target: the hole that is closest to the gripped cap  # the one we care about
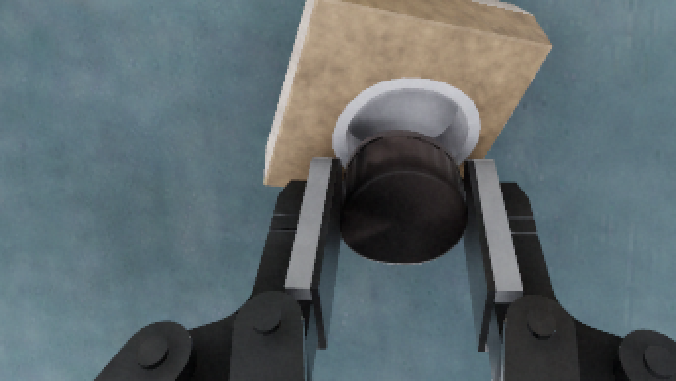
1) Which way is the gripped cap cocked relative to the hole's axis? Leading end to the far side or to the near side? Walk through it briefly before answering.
If it were straight, the gripped cap would be seen about 51° from end-on
It's seen about 36° from end-on
Its back end leans 51 - 36 = 15° to the near side, so its leading end points to the far side
Final answer: far side
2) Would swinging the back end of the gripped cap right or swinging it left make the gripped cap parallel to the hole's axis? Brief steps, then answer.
Leading end at (400, 179)
10 mm back along its center line: (401, 204)
If it were straight, that would be at (406, 211)
The difference has a component of 3.3 px left
At about 4.05 px/mm, that's 3.3 / 4.05 = 0.8 mm
Its back end leans asin(0.8 / 10) = 5° that way, so its leading end points right
Final answer: right
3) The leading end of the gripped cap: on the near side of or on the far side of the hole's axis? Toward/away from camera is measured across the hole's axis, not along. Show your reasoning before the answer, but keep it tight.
Leading end at (400, 179), hole at (406, 136)
Gap along the axis ≈ 4.9 mm
Pushed straight in, it lands at (397, 165)
Its miss has a component of 26.3 px to the far side
Scale that way ≈ 2.56 px/mm
Offset = 26.3 / 2.56 = 10.3 mm
Final answer: far side
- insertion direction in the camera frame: [-0.13, -0.61, 0.79]
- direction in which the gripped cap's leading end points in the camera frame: [0.00, -0.39, 0.92]
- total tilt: 16°
